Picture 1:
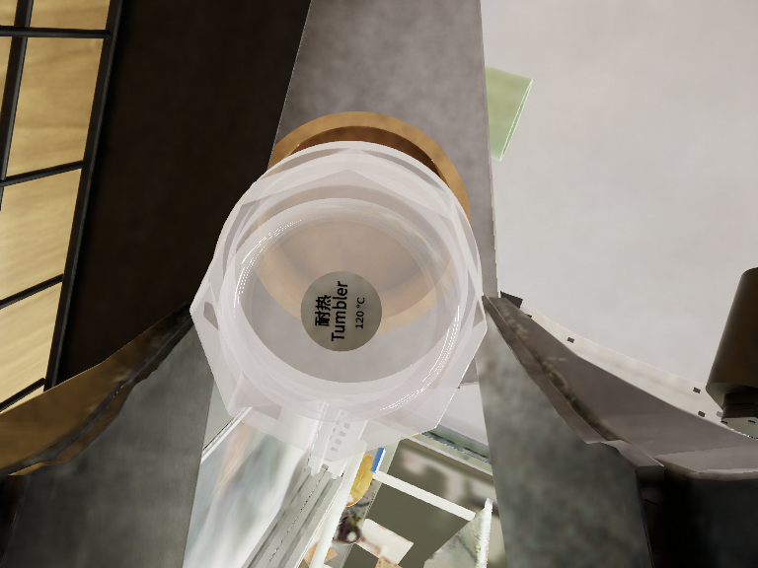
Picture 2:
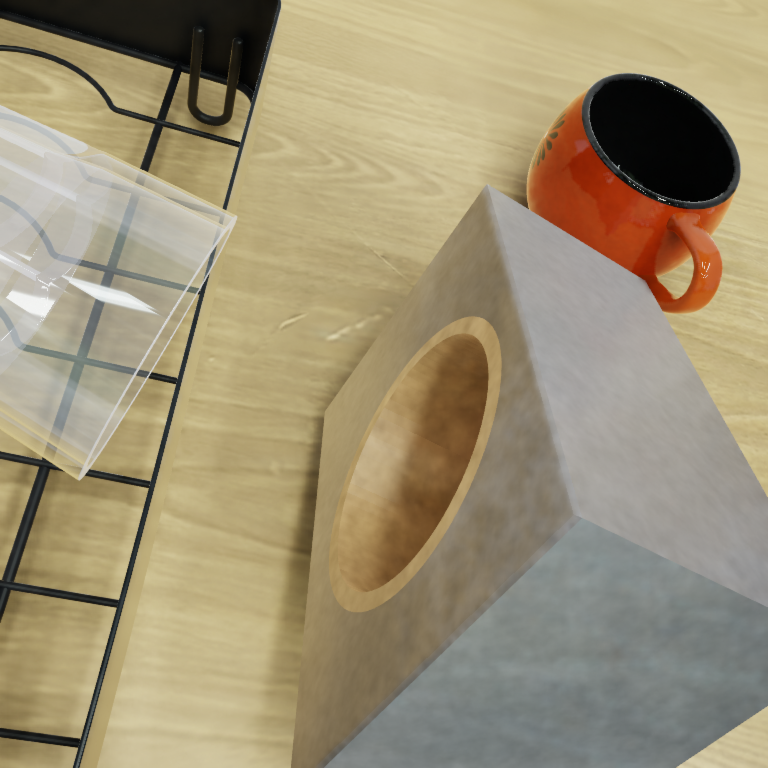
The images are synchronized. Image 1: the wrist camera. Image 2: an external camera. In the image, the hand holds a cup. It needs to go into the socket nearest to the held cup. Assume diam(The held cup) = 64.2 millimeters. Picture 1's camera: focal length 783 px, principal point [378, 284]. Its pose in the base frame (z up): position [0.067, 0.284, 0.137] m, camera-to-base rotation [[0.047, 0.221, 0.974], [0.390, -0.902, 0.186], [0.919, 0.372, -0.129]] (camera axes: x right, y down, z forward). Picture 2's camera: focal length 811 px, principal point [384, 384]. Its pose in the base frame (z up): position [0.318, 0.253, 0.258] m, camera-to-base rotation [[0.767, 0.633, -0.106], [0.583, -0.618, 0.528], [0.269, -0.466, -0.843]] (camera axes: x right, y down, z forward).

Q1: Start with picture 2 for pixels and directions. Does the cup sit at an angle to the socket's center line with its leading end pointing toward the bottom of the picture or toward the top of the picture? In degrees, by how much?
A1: 5° down

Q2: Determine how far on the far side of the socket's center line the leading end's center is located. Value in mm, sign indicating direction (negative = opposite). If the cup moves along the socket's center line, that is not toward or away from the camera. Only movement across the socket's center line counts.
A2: 0.1

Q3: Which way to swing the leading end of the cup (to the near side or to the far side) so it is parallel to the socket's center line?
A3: far side

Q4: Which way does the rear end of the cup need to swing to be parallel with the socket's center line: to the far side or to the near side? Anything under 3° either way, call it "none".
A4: near side
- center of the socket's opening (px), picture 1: [357, 227]
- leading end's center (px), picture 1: [350, 270]
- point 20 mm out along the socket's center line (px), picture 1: [356, 238]
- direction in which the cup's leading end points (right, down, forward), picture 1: [-0.01, -0.13, 0.99]
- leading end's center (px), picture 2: [160, 346]
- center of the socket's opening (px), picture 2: [406, 457]
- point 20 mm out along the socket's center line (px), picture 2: [332, 422]
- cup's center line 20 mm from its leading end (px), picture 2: [74, 297]
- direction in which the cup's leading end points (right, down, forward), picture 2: [0.84, 0.50, 0.21]
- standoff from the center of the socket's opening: 61.3 mm
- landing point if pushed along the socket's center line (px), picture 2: [404, 461]
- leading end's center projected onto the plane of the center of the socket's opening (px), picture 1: [355, 228]

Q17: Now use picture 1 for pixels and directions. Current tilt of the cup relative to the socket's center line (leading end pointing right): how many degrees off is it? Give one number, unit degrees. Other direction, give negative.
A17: 0

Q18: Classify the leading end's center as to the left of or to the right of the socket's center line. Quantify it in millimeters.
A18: 0.7 mm left

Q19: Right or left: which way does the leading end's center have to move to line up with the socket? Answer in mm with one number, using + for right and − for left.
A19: 0.7
